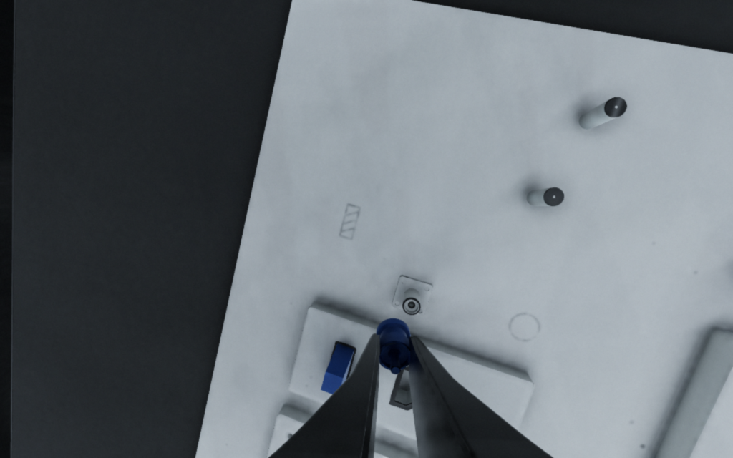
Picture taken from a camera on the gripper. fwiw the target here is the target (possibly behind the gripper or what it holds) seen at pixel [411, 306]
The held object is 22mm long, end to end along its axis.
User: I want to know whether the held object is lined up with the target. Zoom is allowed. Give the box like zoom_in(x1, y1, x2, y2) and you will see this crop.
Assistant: zoom_in(340, 270, 450, 380)
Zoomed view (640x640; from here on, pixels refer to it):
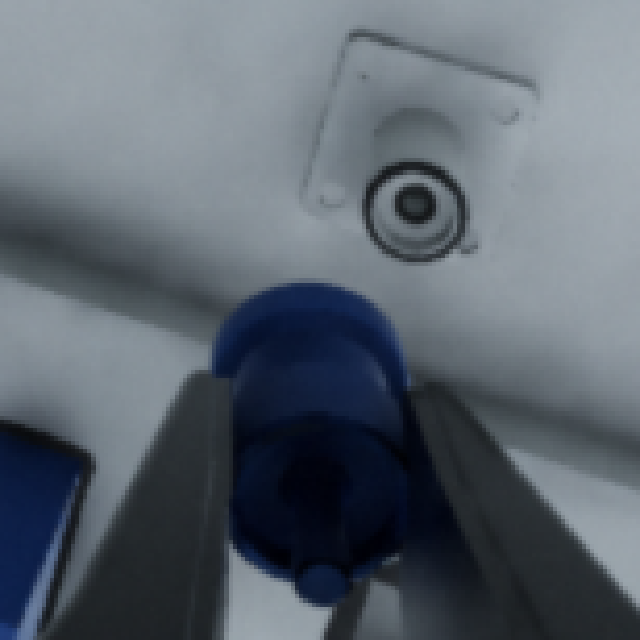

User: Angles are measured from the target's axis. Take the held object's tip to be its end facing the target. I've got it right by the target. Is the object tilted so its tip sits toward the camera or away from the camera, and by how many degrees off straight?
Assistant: Tip toward the camera, 9.2°

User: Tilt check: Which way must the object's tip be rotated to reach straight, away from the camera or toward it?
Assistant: The tip must be rotated 9.2° away from the camera.

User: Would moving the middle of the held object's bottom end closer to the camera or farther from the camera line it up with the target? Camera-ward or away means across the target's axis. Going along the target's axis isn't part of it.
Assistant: closer

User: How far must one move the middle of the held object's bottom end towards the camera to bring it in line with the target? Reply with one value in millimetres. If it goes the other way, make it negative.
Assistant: 7.2
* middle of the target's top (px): [415, 214]
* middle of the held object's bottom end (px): [307, 364]
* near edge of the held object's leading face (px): [319, 278]
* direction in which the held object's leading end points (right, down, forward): [0.05, -0.26, 0.97]
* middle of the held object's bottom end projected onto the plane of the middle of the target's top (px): [321, 286]
